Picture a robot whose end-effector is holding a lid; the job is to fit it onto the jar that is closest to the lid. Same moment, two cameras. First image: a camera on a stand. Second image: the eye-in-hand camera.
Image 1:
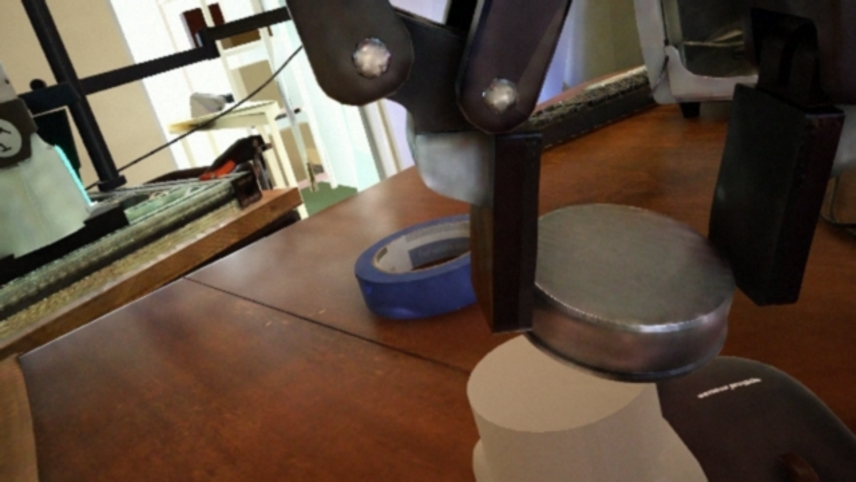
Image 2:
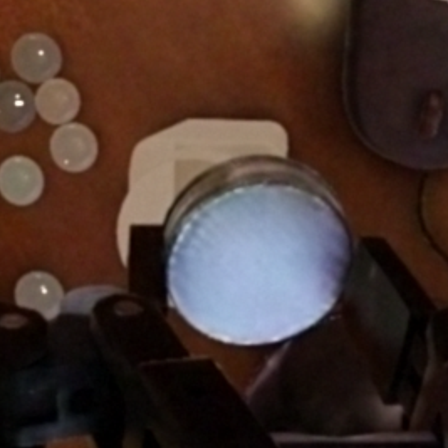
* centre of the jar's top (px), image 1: (555, 371)
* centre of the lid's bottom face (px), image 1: (613, 305)
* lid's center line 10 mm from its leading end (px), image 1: (621, 266)
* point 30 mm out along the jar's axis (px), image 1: (523, 238)
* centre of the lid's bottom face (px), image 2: (253, 241)
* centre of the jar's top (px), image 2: (191, 236)
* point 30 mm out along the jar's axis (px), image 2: (172, 270)
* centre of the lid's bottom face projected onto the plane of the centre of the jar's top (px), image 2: (255, 232)
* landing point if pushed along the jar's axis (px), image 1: (620, 343)
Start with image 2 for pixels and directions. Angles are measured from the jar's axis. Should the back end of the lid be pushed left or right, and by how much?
Left, 12°
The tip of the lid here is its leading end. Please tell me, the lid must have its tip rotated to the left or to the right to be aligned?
To the right.
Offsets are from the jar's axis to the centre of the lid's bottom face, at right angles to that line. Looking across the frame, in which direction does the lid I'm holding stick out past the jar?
To the right.
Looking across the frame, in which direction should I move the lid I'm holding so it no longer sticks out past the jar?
To the left.
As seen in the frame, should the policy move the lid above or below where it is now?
Below
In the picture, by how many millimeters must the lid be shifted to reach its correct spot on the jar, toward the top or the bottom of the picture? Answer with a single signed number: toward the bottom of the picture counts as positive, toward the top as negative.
+2 mm
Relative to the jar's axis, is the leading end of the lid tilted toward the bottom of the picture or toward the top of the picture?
up
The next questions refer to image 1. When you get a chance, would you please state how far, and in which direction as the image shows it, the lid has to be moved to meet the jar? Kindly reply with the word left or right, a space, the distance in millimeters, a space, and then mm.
left 14 mm
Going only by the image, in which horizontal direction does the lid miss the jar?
Rightward
